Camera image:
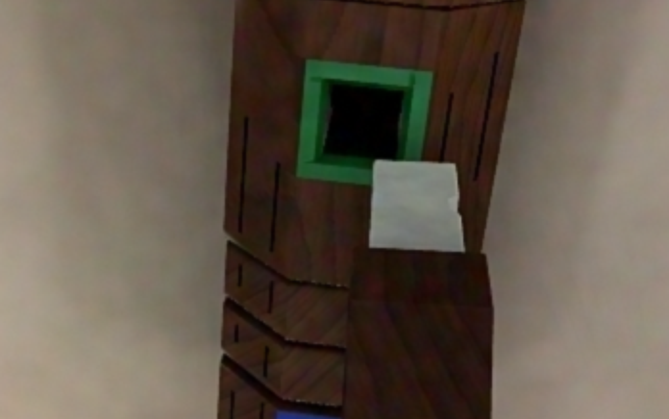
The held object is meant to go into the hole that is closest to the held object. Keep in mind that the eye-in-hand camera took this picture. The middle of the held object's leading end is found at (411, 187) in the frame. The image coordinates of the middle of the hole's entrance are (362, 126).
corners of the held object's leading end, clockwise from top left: (380, 156), (447, 158), (442, 217), (377, 214)
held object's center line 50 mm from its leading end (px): (415, 390)
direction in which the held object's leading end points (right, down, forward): [0.11, -0.51, 0.85]
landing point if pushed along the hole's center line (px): (412, 147)

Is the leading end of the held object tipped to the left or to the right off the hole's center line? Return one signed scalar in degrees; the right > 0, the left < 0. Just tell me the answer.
-1.1

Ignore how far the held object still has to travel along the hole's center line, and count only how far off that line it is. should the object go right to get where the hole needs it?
no

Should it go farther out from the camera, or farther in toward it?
Farther in toward the camera, 3.2 mm.

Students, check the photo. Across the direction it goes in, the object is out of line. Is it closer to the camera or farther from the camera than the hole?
Farther

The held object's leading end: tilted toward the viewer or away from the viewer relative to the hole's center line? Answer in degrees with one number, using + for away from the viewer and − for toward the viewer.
-4.7

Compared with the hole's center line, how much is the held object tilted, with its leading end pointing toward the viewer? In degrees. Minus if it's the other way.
+4.7

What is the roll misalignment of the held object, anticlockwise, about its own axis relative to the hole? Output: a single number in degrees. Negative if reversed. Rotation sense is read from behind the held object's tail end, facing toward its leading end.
+3.7

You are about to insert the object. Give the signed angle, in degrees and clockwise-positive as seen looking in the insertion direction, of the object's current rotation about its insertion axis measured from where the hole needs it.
-3.7°
